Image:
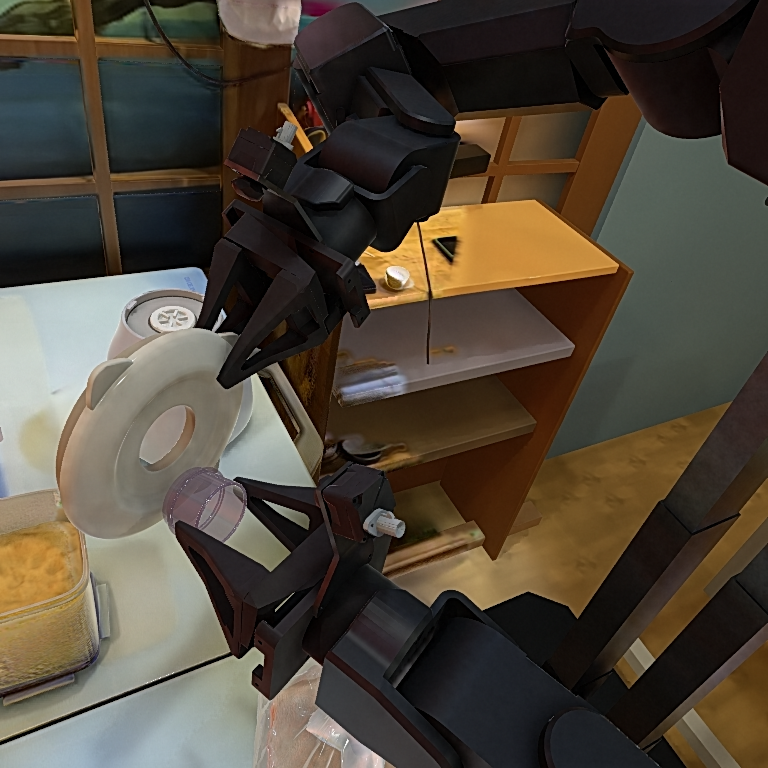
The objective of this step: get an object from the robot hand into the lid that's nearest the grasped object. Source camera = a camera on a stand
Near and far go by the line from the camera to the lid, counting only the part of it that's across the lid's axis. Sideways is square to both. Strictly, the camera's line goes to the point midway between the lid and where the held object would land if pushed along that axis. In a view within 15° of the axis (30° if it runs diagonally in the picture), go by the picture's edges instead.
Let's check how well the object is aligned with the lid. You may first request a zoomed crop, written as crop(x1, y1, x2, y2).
crop(0, 270, 390, 660)
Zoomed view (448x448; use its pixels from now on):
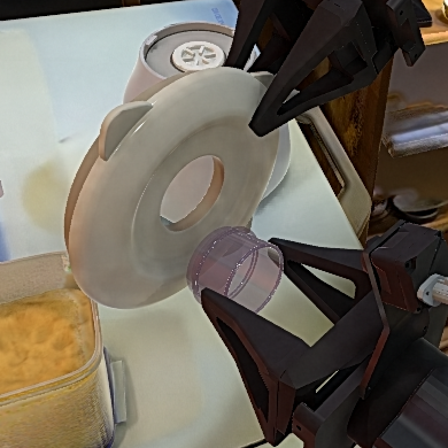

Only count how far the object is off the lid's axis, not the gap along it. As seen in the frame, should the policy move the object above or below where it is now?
Above

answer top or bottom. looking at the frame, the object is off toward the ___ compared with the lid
bottom

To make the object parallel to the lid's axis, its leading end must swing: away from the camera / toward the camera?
Toward

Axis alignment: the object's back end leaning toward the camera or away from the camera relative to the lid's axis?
Toward

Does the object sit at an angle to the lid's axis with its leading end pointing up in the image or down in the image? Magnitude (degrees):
Down, 4 deg

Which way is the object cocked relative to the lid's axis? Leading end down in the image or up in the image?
Down

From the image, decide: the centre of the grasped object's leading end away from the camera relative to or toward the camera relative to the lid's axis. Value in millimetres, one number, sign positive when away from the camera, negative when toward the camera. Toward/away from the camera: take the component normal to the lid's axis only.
26.0

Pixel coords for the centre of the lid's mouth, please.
(202, 198)

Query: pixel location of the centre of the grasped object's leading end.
(215, 261)

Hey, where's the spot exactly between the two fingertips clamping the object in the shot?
(237, 270)

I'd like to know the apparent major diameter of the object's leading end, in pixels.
77 px

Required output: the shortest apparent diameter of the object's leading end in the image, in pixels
45 px

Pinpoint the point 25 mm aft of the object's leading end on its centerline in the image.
(249, 279)

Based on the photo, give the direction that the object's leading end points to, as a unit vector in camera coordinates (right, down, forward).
[-0.85, -0.31, 0.44]

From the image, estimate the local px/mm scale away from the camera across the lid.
1.0

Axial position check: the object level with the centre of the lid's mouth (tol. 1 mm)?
No

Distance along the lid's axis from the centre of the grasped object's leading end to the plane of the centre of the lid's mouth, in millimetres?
13.1 mm

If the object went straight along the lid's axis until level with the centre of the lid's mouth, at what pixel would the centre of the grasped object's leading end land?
(198, 249)

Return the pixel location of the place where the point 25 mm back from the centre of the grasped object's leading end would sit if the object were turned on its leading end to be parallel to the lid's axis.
(251, 283)
